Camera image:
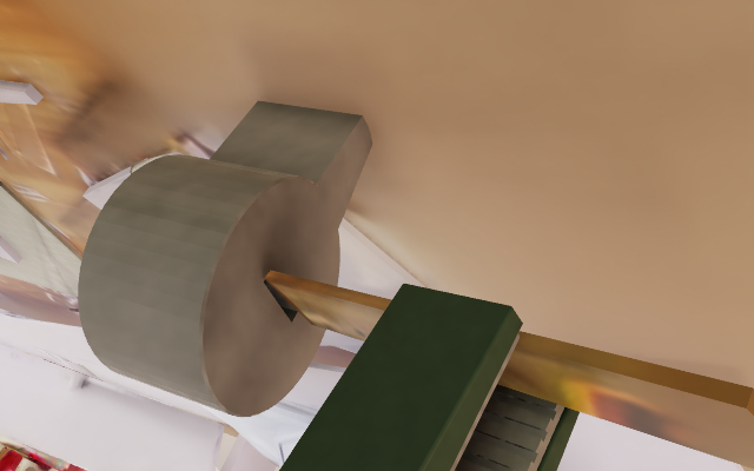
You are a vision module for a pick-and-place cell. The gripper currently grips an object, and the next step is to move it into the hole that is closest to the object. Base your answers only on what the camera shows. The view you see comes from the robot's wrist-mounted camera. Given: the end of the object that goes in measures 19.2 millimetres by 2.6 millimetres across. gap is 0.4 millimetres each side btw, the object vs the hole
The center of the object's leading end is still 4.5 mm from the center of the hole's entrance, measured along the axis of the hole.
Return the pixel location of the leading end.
(290, 297)
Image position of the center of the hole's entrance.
(281, 297)
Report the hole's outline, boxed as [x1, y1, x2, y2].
[263, 270, 297, 322]
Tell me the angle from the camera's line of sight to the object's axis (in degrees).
41°
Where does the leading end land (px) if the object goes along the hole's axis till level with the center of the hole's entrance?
(274, 293)
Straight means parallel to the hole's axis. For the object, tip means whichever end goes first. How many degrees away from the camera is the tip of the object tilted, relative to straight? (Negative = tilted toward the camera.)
19°
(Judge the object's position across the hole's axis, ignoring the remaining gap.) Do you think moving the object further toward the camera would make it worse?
Yes
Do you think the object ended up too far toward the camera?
Yes
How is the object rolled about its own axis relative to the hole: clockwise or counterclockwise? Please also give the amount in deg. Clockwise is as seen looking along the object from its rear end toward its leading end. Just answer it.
Clockwise, 1°
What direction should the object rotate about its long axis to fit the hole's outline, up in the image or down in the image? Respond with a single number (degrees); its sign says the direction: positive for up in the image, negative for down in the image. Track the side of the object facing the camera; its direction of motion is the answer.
-1
